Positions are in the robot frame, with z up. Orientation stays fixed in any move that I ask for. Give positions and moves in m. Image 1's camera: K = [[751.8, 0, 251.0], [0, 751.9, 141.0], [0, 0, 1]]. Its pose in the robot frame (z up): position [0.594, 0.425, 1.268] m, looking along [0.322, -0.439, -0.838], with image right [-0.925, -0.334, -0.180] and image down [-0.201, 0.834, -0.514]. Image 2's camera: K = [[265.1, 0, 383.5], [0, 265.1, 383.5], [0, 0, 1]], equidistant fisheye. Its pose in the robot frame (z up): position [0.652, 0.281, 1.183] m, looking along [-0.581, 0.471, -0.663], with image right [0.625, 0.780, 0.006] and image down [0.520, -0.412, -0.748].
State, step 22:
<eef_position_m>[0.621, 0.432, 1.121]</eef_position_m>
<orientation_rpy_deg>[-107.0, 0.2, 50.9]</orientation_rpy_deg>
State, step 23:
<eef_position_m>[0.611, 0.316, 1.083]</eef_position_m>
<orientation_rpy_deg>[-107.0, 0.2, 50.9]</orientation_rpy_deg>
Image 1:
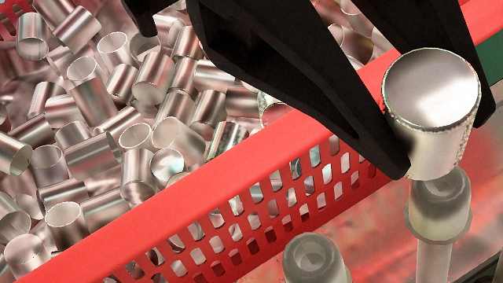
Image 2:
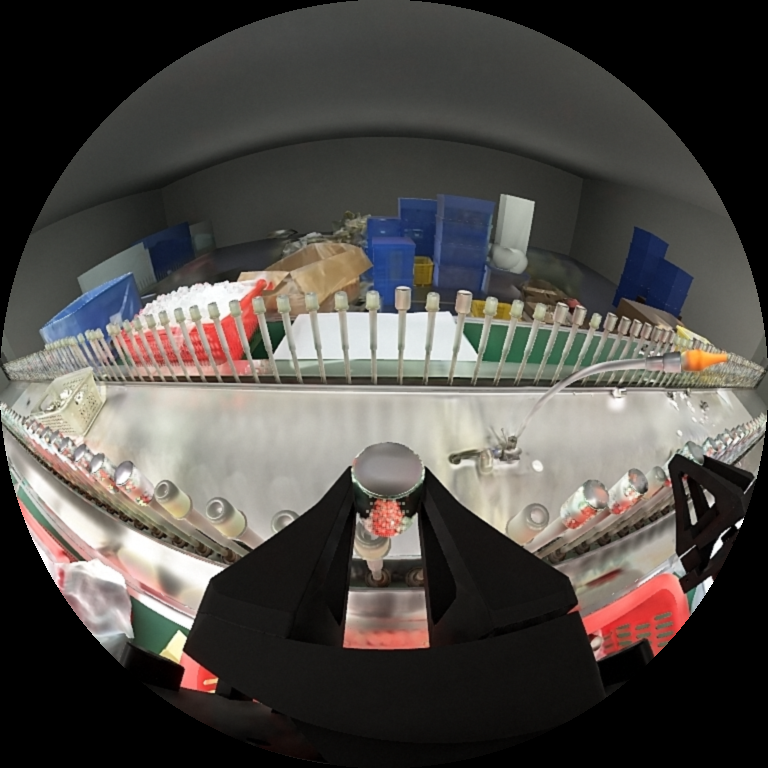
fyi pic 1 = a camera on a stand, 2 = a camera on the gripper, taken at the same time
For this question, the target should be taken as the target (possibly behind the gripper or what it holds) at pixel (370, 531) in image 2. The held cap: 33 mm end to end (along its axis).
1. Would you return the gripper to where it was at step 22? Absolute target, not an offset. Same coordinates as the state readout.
[0.621, 0.432, 1.121]

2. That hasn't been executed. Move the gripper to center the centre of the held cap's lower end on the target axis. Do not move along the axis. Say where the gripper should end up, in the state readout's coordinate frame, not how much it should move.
[0.605, 0.310, 1.083]

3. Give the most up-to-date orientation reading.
[-107.0, 0.2, 50.9]
